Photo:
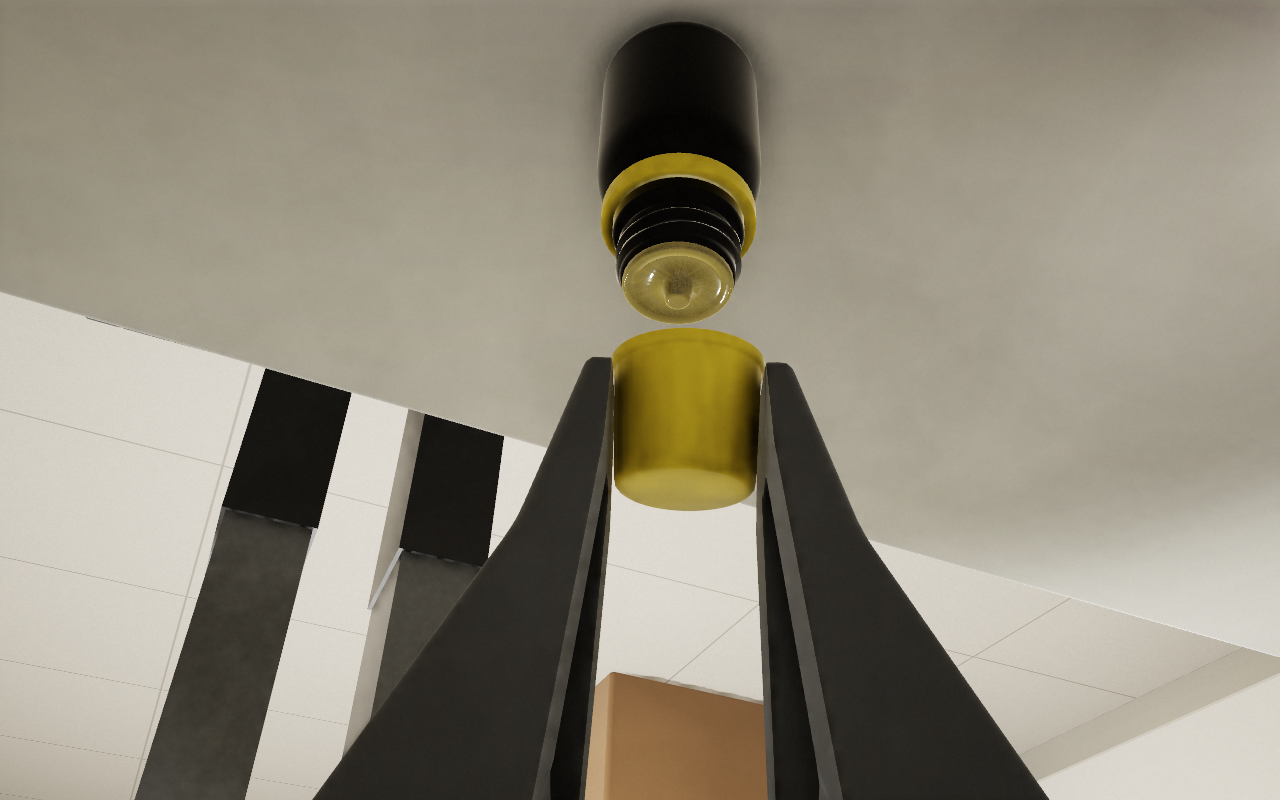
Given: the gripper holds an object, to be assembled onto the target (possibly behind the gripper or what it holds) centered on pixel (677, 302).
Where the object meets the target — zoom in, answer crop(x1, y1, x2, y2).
crop(530, 230, 840, 540)
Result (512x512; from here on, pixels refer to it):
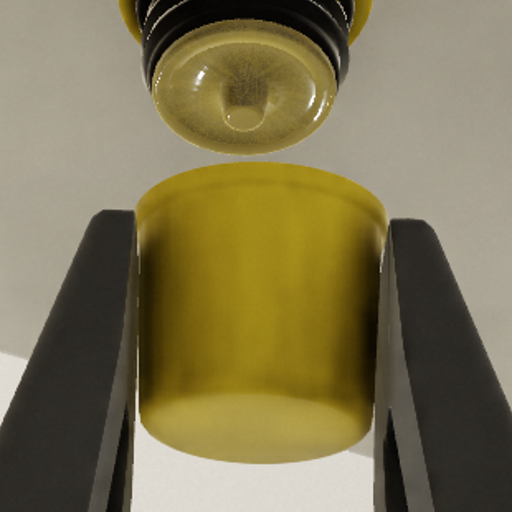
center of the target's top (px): (243, 119)
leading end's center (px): (260, 220)
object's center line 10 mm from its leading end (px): (257, 328)
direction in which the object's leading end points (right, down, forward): [0.04, -0.91, 0.41]
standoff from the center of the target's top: 4.1 mm
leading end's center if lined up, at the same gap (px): (243, 156)
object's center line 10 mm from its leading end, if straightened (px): (260, 313)
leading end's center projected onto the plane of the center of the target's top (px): (260, 184)

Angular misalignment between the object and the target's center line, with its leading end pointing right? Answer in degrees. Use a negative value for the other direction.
+1

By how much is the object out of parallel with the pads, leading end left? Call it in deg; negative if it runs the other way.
0

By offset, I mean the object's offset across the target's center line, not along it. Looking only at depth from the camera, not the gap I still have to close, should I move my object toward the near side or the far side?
Toward the near side.

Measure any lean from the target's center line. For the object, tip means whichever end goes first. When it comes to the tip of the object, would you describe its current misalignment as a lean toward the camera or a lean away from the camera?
Toward

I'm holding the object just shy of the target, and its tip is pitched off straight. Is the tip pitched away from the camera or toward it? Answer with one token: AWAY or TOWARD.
TOWARD
